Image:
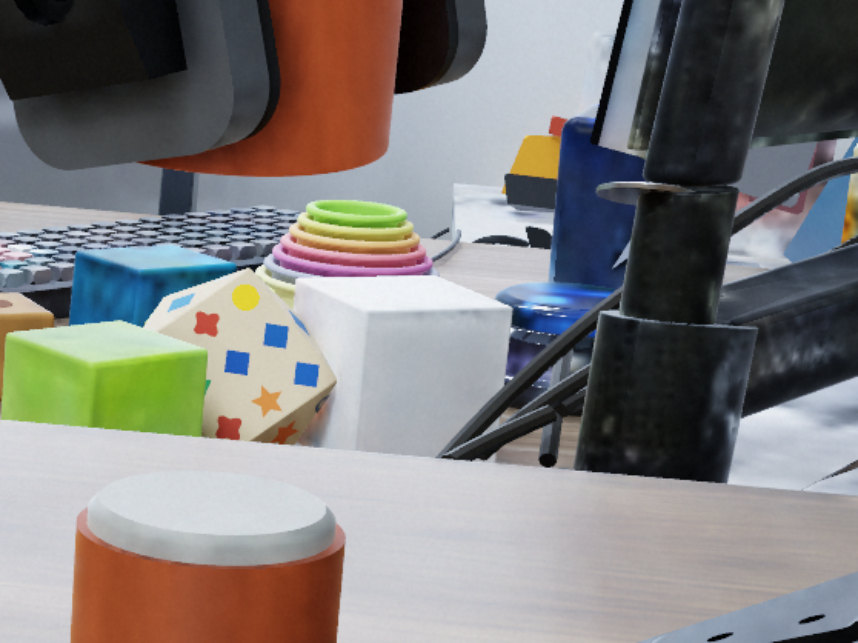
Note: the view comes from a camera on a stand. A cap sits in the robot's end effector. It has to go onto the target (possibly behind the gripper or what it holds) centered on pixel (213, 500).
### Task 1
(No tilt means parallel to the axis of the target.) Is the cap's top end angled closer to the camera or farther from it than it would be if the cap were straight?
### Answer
It's angled closer to the camera.
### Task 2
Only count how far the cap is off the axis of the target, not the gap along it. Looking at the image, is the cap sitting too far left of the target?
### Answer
Yes
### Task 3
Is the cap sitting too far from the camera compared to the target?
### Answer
No
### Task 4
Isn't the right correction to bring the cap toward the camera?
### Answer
No
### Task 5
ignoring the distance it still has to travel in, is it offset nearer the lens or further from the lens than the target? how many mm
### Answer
nearer the lens, 1.2 mm
